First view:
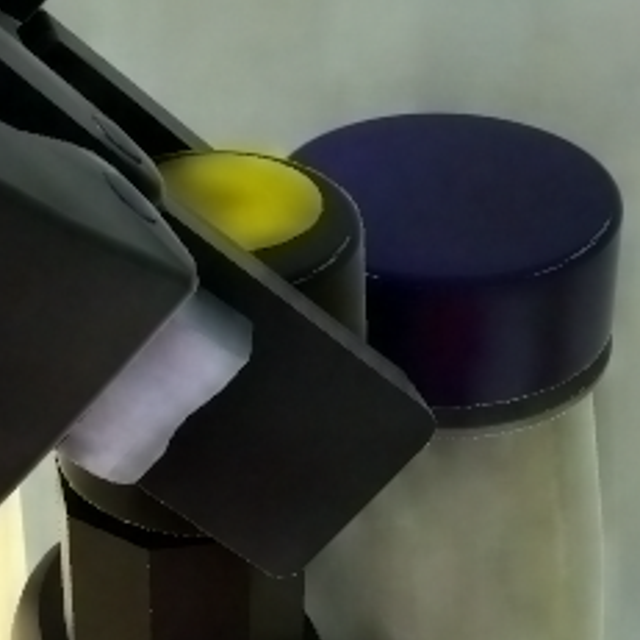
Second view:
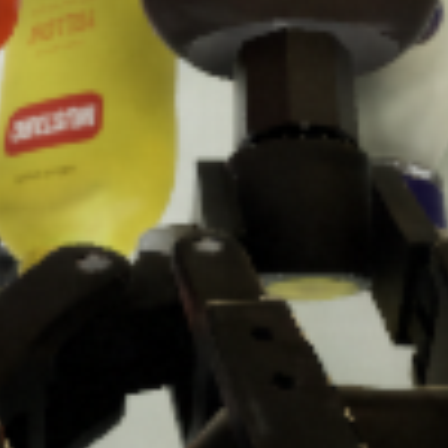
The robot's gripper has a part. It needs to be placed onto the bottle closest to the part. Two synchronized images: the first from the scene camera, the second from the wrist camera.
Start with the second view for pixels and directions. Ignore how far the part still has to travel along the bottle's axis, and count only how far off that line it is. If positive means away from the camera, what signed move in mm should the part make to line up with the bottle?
-3.6 mm
